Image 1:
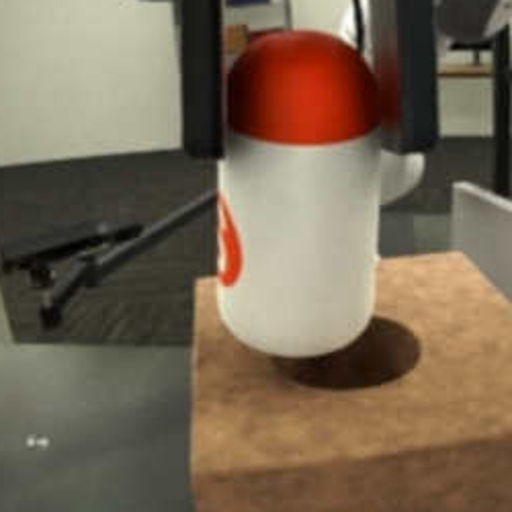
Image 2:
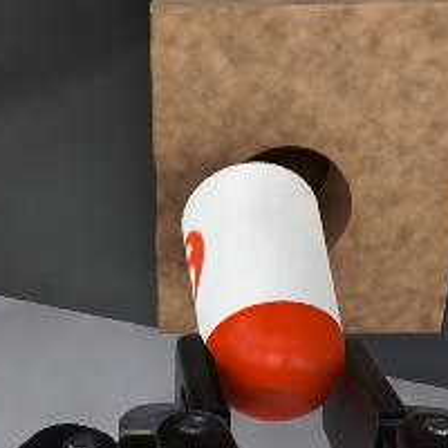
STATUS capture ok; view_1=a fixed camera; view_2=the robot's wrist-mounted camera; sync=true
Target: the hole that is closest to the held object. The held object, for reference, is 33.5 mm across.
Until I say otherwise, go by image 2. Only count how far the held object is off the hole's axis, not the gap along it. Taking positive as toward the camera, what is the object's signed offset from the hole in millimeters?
+5.4 mm
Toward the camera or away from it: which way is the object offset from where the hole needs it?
Toward
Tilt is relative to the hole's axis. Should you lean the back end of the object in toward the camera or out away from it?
toward
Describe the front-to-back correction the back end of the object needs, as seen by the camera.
Leaning toward the camera
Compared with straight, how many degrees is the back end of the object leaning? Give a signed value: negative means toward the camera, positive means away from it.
+15°
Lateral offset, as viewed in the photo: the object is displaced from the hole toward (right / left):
Left
